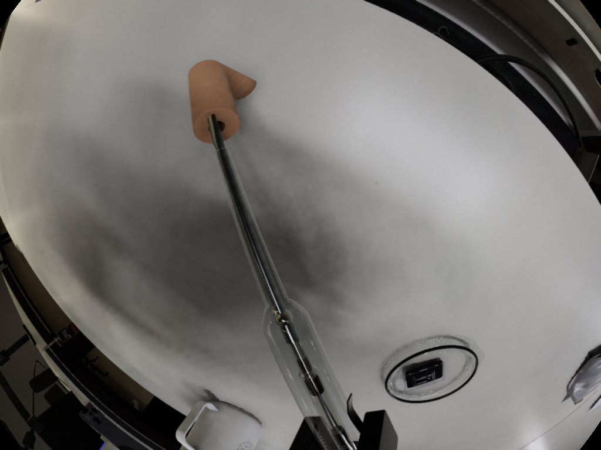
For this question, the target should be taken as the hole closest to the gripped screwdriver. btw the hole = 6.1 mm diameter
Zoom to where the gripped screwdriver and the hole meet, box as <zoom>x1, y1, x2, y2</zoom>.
<zoom>150, 50, 290, 190</zoom>
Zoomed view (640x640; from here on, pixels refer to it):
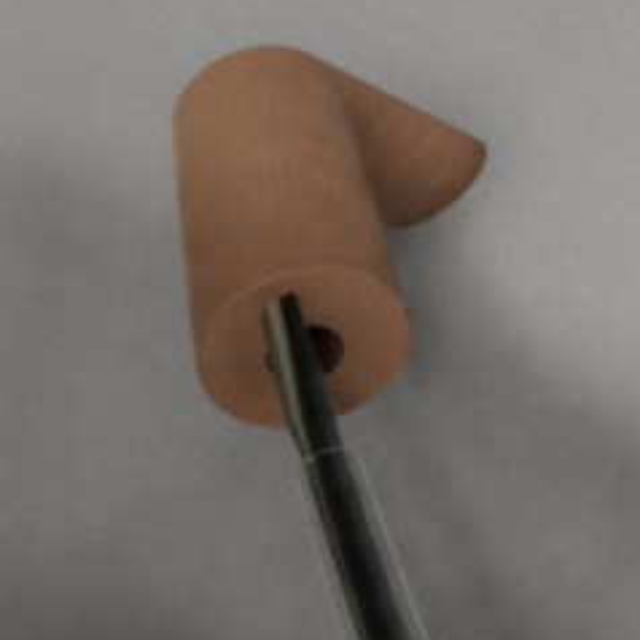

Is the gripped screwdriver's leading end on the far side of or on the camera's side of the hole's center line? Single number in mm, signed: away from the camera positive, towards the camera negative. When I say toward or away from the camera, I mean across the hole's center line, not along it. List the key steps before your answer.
Leading end at (276, 301), hole at (305, 354)
Gap along the axis ≈ 1.5 mm
Pushed straight in, it lands at (273, 287)
Its miss has a component of 72.3 px towards the camera
Scale that way ≈ 9.6 px/mm
Offset = 72.3 / 9.6 = 7.5 mm
Final answer: -7.5

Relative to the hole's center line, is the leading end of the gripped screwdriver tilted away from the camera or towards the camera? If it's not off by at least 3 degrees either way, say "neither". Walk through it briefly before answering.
If it were straight, the gripped screwdriver would be seen about 42° from end-on
It's seen about 56° from end-on
Its back end leans 56 - 42 = 14° away from the camera, so its leading end points towards the camera
Final answer: Towards
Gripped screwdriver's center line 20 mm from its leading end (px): (354, 549)
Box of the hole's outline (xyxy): [265, 325, 344, 382]
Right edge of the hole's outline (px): (344, 345)
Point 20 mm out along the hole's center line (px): (353, 561)
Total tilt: 15 degrees
